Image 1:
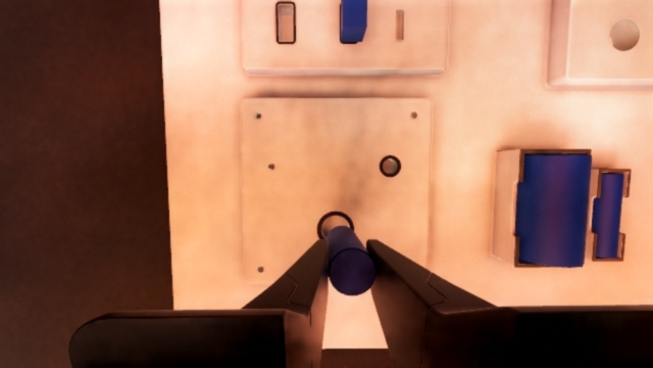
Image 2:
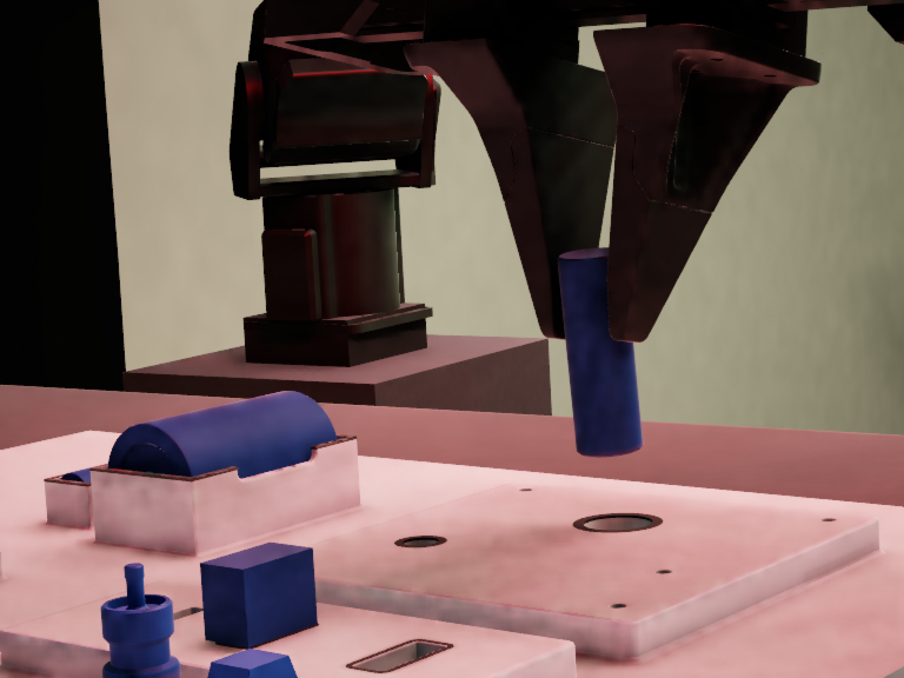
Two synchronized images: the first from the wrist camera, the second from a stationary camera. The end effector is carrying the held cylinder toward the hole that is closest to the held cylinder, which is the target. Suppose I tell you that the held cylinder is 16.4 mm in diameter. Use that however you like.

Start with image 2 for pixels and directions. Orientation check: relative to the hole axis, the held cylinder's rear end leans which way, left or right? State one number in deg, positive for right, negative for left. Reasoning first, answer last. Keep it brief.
Leading end at (610, 449)
30 mm back along its center line: (598, 329)
If it were straight, that would be at (604, 328)
The difference has a component of 6.3 px left
At about 4.12 px/mm, that's 6.3 / 4.12 = 1.5 mm
Its rear end leans asin(1.5 / 30) = 3° that way, so its leading end points right
Final answer: -3
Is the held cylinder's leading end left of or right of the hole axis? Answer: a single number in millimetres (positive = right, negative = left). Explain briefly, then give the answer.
Leading end at (610, 449), hole at (617, 522)
Gap along the axis ≈ 17.8 mm
Pushed straight in, it lands at (613, 520)
Its miss has a component of 4.4 px left
Scale that way ≈ 4.07 px/mm
Offset = 4.4 / 4.07 = 1.1 mm
Final answer: -1.1
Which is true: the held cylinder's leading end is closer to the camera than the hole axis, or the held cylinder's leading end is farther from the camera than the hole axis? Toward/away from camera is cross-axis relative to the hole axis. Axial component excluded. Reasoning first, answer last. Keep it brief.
Image 2: leading end at (610, 449), hole at (617, 522)
Image 1: leading end at (341, 241), hole at (335, 229)
Let g be the gap along the axis, d the offset away from image 2's camera, and s the offset to the right in image 2
s ≈ -1.1 mm
In image 2 it looks 18.0 mm out along the axis: 0.98 g + 0.21 d = 18.0
In image 1 it looks 6.3 mm out along the axis: 0.25 g + 0.88 d + 0.4 s = 6.3
Solving: g = 17.8 mm, d = 2.6 mm
Final answer: farther
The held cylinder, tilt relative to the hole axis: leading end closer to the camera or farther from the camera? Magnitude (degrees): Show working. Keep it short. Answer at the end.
If it were straight, the held cylinder would be seen about 80° from end-on
It's seen about 76° from end-on
Its rear end leans 80 - 76 = 4° closer to the camera, so its leading end points farther from the camera
Final answer: farther, 4°
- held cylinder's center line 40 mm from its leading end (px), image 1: (349, 264)
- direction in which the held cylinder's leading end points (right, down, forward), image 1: [-0.02, 0.00, 1.00]
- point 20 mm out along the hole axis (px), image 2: (614, 442)
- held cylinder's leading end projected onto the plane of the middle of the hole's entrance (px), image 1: (339, 232)
